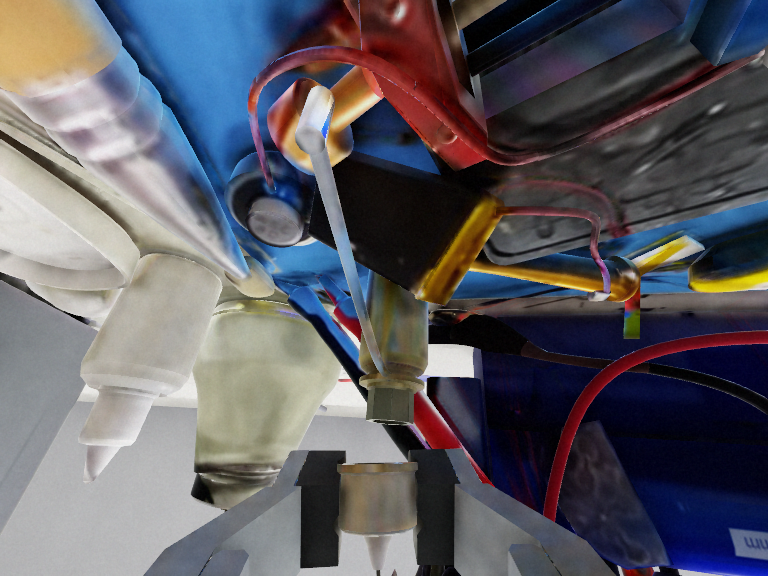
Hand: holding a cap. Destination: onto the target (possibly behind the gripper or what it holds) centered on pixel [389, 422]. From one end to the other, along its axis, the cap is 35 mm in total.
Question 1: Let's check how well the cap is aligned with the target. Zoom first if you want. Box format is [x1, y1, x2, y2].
[290, 346, 520, 576]
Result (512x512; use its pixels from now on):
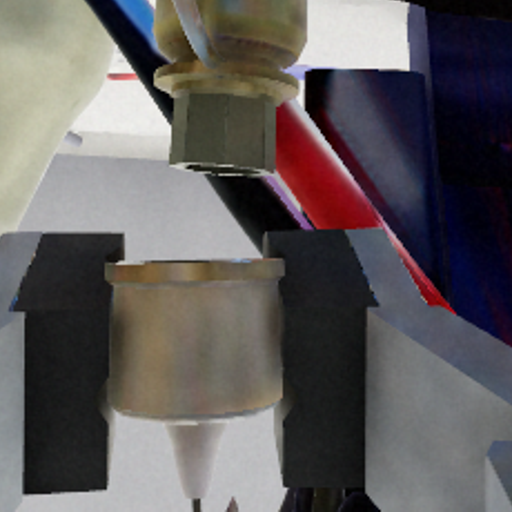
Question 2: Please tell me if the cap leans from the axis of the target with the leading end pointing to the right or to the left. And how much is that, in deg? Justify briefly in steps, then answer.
Leading end at (194, 261)
20 mm back along its center line: (195, 505)
If it were straight, that would be at (176, 504)
The difference has a component of 19.3 px to the right
At about 10.51 px/mm, that's 19.3 / 10.51 = 1.8 mm
Its tail end leans asin(1.8 / 20) = 5° that way, so its leading end points to the left
So: left, 5°
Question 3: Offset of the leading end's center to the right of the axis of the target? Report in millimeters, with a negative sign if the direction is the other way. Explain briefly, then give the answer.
Leading end at (194, 261), target at (221, 170)
Gap along the axis ≈ 10.1 mm
Pushed straight on, it lands at (201, 161)
Its miss has a component of 20.0 px to the left
Scale that way ≈ 8.08 px/mm
Offset = 20.0 / 8.08 = 2.5 mm
So: -2.5
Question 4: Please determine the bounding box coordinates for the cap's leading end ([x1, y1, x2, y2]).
[105, 258, 283, 263]
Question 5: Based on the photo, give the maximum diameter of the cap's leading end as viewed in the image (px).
178 px
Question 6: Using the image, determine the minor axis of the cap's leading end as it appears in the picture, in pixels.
3 px
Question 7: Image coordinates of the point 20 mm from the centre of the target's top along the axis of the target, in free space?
(210, 360)
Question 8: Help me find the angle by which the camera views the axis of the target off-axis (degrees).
85°
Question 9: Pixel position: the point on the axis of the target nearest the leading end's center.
(216, 260)
